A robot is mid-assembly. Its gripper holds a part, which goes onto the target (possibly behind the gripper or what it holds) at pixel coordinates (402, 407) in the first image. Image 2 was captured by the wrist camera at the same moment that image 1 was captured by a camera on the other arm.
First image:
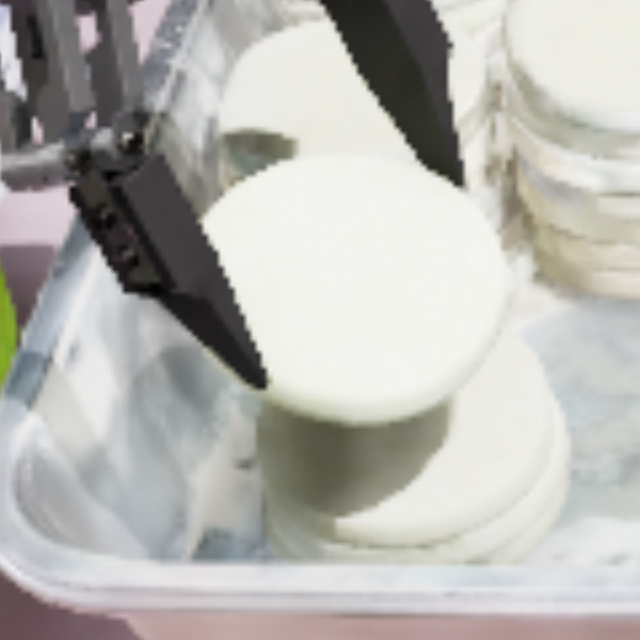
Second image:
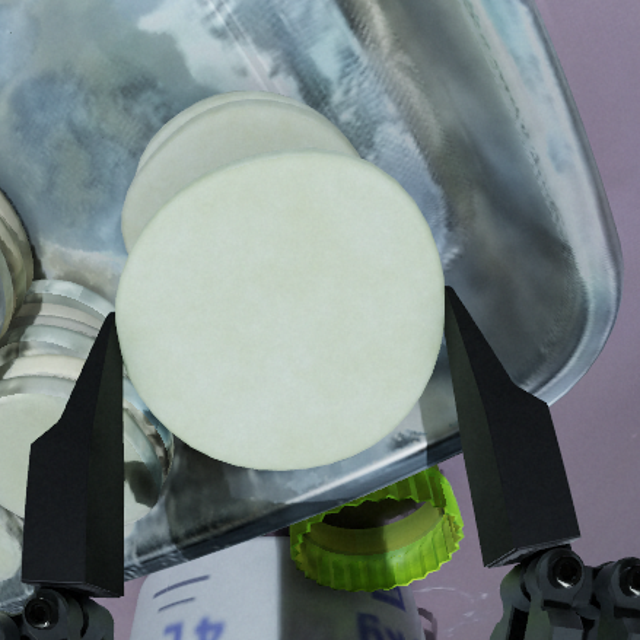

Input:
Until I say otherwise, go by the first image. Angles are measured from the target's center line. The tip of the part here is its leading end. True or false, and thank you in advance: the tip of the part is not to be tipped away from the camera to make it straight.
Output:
True
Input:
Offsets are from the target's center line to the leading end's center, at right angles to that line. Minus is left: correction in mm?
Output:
7.5 mm
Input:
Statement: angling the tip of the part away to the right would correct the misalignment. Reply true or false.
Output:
true
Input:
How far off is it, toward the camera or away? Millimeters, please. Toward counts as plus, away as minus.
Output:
+6.5 mm
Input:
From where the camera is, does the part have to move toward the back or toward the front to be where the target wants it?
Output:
back
